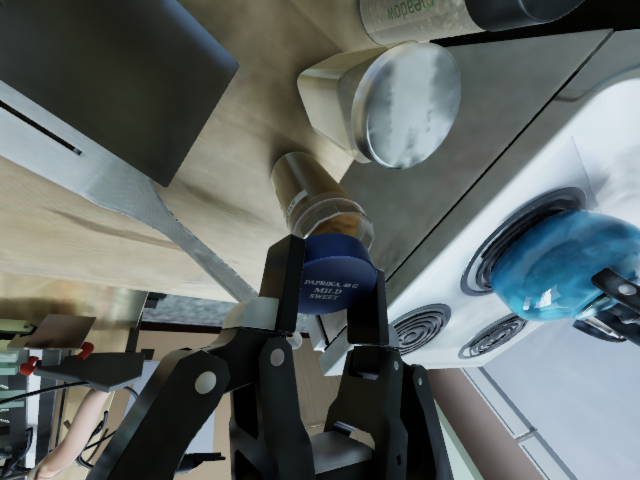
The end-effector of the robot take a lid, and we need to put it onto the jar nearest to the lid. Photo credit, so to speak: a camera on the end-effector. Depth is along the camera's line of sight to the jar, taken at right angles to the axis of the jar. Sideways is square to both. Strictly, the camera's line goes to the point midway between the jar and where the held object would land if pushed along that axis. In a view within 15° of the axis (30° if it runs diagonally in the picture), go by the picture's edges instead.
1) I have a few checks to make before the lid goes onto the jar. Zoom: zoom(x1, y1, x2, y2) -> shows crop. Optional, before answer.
zoom(240, 170, 470, 400)
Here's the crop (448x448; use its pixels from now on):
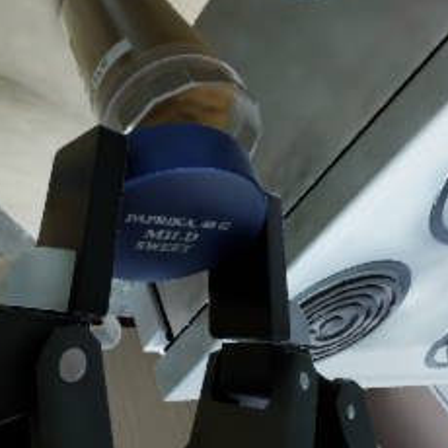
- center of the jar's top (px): (192, 148)
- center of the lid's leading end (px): (162, 191)
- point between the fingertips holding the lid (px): (176, 167)
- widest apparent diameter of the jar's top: 154 px
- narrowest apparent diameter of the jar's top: 110 px
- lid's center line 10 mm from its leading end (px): (170, 221)
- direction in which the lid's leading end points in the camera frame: [-0.17, -0.68, 0.72]
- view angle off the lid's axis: 51.4°
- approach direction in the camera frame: [-0.30, -0.58, 0.76]
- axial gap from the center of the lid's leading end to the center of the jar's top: 0.69 cm
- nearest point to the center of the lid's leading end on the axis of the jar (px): (202, 164)
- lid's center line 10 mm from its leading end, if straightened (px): (175, 218)
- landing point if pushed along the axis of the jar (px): (155, 174)
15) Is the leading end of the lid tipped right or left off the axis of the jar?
right
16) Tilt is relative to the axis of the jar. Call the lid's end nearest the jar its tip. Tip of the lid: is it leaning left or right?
Right.
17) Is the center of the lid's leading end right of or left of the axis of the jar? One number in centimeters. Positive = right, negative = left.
-1.24
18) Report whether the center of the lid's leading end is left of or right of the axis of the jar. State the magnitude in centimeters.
left, 1.24 cm
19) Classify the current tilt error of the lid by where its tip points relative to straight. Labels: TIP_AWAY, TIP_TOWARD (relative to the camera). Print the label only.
TIP_TOWARD
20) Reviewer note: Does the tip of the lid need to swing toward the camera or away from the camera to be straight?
The tip needs to swing 2.6° away from the camera.
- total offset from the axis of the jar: 1.26 cm
